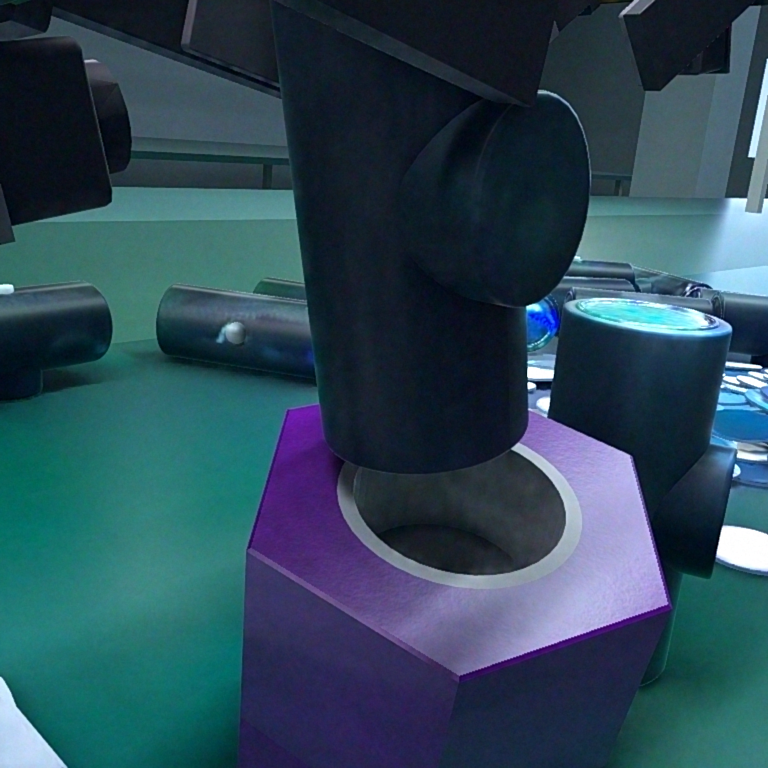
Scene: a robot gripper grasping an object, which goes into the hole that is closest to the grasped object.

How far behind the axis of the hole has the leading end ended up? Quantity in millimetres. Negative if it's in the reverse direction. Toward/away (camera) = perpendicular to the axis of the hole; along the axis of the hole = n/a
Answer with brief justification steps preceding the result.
Leading end at [425, 428], hole at [459, 496]
Gap along the axis ≈ 10.2 mm
Pushed straight in, it lands at [419, 462]
Its miss has a component of 25.7 px away from the viewer
Scale that way ≈ 2.7 px/mm
Offset = 25.7 / 2.7 = 9.5 mm
Answer: 9.5
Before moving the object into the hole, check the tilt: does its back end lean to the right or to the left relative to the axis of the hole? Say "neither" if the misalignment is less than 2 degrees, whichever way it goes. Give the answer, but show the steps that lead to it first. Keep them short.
Leading end at [425, 428]
50 mm back along its center line: [410, 214]
If it were straight, that would be at [459, 228]
The difference has a component of 53.1 px to the left
At about 4.88 px/mm, that's 53.1 / 4.88 = 10.9 mm
Its back end leans asin(10.9 / 50) = 13° that way, so its leading end points to the right
Answer: Left
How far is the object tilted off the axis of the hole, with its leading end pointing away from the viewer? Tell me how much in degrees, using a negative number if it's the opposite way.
-8
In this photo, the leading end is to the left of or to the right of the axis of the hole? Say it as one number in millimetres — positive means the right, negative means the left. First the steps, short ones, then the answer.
Leading end at [425, 428], hole at [459, 496]
Gap along the axis ≈ 10.2 mm
Pushed straight in, it lands at [419, 462]
Its miss has a component of 46.0 px to the left
Scale that way ≈ 4.3 px/mm
Offset = 46.0 / 4.3 = 10.7 mm
Answer: -10.7
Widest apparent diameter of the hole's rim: 216 px
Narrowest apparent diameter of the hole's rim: 138 px
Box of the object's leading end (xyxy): [324, 386, 528, 479]
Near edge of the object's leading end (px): [409, 479]
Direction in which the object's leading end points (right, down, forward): [0.08, 0.91, 0.41]
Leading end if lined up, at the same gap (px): [467, 461]
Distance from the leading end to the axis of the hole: 14.3 mm
